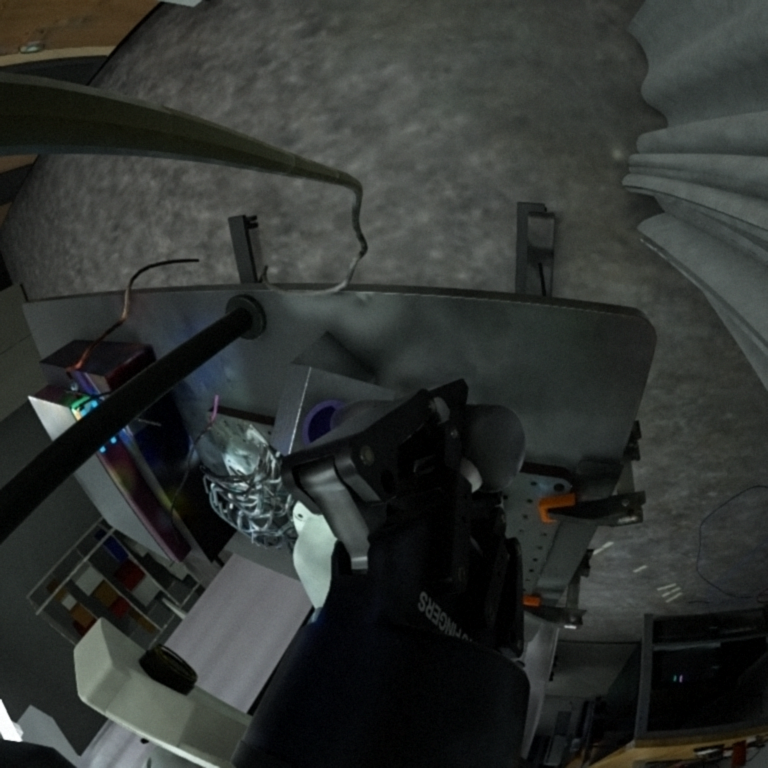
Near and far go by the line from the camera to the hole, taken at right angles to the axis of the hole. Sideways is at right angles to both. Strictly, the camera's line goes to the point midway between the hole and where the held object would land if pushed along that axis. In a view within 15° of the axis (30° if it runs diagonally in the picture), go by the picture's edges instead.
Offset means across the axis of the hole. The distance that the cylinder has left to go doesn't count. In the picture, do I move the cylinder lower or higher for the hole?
Move it lower in the picture.
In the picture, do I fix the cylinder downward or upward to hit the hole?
Fix it downward in the picture.
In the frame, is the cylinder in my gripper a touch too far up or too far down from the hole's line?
up
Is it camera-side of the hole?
No.
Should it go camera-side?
Yes.
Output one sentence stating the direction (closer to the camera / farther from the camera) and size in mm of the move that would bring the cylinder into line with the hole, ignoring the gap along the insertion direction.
Move it 6.5 mm closer to the camera.
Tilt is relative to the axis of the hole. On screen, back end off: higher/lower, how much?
Higher, 5°
